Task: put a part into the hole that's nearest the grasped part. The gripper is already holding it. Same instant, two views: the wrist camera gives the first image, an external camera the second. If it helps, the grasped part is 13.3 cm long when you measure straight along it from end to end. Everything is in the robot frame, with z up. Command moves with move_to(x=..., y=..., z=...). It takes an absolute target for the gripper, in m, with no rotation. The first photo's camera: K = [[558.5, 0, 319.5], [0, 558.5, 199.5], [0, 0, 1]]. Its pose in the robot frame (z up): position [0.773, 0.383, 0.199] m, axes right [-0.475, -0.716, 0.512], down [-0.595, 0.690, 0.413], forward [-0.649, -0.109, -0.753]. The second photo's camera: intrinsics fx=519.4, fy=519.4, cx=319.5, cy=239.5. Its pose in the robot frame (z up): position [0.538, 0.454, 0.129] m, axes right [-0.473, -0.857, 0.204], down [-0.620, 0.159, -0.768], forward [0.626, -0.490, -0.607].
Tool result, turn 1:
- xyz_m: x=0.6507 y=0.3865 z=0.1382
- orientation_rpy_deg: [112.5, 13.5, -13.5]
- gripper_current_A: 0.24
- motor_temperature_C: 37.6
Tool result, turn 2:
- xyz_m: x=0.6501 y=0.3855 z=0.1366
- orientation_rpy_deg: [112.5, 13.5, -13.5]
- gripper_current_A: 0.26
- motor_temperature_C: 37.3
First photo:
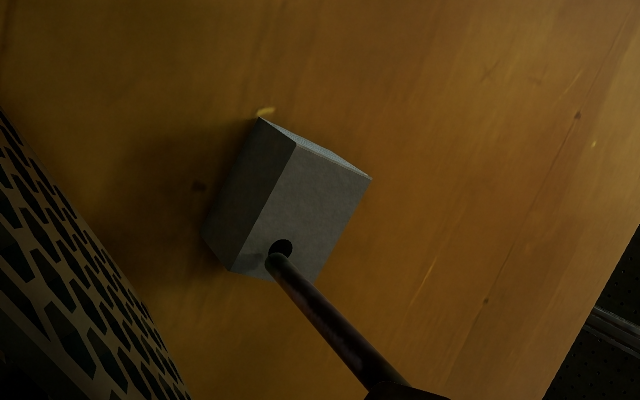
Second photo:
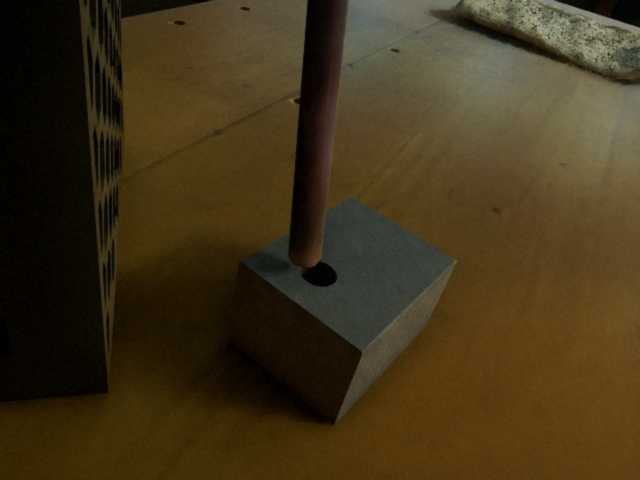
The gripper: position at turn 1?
x=0.6507 y=0.3865 z=0.1382
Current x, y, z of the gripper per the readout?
x=0.6501 y=0.3855 z=0.1366
